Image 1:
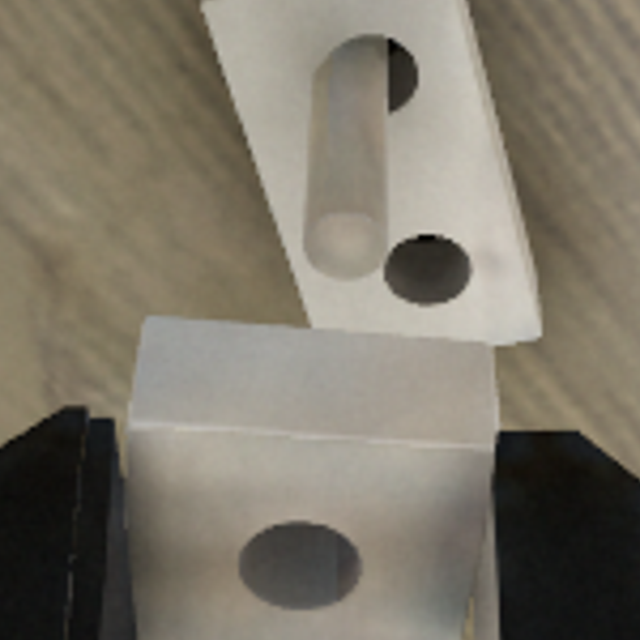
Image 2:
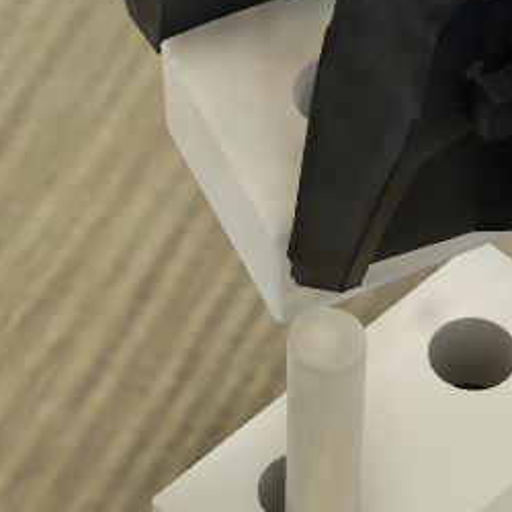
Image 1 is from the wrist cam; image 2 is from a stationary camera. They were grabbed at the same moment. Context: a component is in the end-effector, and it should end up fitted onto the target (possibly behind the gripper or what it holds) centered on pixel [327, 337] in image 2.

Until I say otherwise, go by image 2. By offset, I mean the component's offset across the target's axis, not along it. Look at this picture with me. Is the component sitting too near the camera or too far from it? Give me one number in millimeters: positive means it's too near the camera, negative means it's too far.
+2.8 mm
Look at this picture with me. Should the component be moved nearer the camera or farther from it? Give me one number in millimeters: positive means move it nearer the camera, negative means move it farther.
-2.8 mm
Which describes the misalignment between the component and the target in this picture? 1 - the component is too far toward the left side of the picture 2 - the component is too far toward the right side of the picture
2
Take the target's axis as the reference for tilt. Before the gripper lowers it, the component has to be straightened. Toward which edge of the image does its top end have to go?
Right
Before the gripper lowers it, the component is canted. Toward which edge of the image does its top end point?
Left
